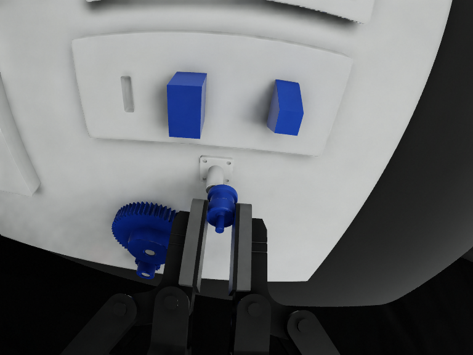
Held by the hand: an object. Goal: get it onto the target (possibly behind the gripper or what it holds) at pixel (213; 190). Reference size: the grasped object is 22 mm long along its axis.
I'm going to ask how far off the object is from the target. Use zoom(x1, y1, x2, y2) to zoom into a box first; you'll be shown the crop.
zoom(170, 160, 270, 260)
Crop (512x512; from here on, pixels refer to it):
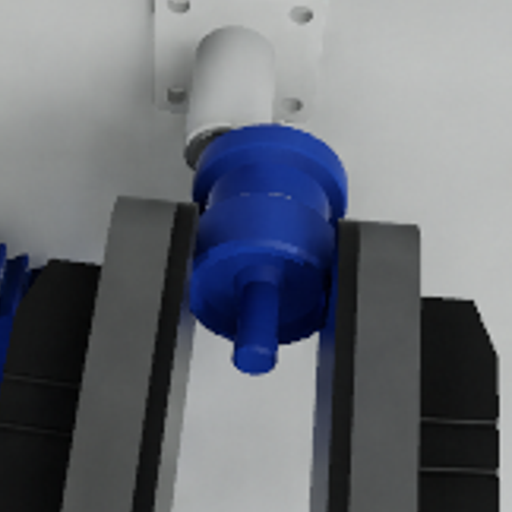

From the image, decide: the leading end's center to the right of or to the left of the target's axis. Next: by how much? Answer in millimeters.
4.4 mm right

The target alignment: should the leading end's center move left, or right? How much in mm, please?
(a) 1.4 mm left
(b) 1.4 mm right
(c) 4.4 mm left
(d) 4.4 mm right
c

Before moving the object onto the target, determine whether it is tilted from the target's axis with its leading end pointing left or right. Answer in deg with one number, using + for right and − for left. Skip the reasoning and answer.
1.3

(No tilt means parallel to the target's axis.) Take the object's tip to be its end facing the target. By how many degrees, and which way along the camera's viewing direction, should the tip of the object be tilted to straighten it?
4.7° toward the camera
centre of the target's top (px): (225, 156)
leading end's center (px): (270, 180)
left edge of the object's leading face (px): (194, 173)
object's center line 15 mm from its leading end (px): (260, 296)
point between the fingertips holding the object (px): (257, 329)
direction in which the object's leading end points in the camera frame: [0.02, -0.60, 0.80]
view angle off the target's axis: 45.2°
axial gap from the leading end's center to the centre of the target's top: 2.6 mm
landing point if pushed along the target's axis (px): (272, 161)
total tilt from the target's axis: 4.9°
